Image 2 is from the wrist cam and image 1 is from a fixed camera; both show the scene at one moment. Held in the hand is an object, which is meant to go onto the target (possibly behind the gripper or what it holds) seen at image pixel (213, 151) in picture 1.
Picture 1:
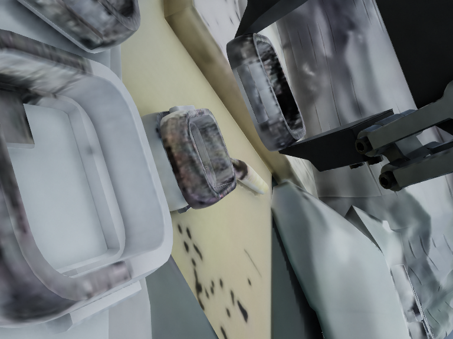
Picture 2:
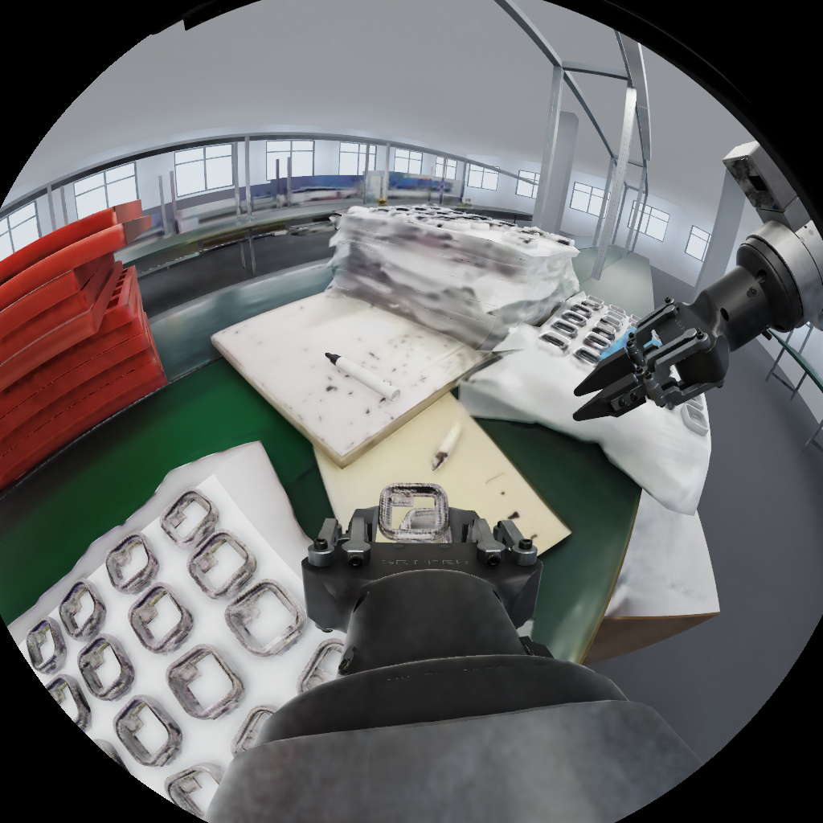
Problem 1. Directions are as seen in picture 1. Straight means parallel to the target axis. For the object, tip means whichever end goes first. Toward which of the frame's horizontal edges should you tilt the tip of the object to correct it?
Toward the top edge
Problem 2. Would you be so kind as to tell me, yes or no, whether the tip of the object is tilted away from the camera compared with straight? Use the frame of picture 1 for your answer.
Yes
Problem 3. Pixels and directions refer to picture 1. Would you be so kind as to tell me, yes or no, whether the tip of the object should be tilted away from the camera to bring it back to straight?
No
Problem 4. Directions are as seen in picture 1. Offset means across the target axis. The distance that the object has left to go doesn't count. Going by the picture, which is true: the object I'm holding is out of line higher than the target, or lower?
higher
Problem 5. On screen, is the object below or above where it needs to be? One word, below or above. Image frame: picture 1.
above
